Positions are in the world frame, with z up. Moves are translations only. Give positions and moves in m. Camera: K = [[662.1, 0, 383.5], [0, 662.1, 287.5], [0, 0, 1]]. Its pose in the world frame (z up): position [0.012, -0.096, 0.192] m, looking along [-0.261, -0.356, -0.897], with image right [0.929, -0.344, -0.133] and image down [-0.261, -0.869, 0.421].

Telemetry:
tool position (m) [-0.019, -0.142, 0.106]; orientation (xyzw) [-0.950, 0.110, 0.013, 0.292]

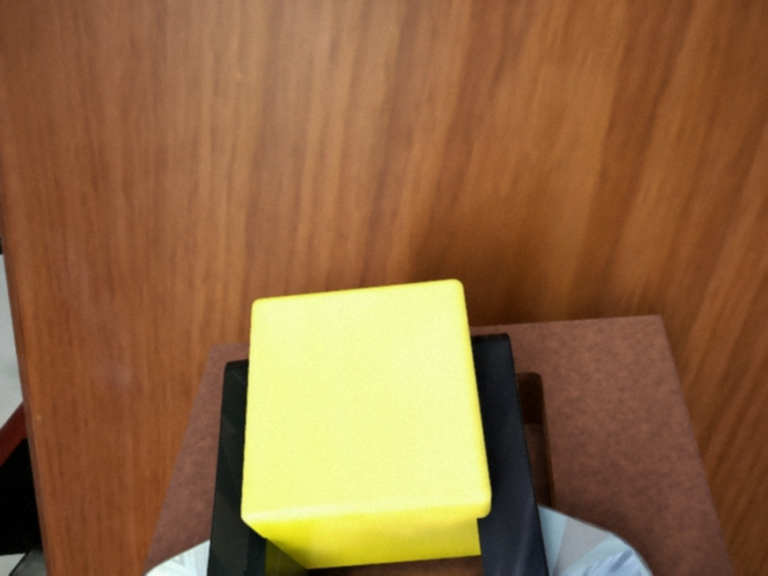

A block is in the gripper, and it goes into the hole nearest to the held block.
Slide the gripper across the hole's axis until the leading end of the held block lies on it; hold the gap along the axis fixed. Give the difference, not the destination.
[0.010, -0.001, -0.003]

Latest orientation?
[-0.950, 0.110, 0.013, 0.292]
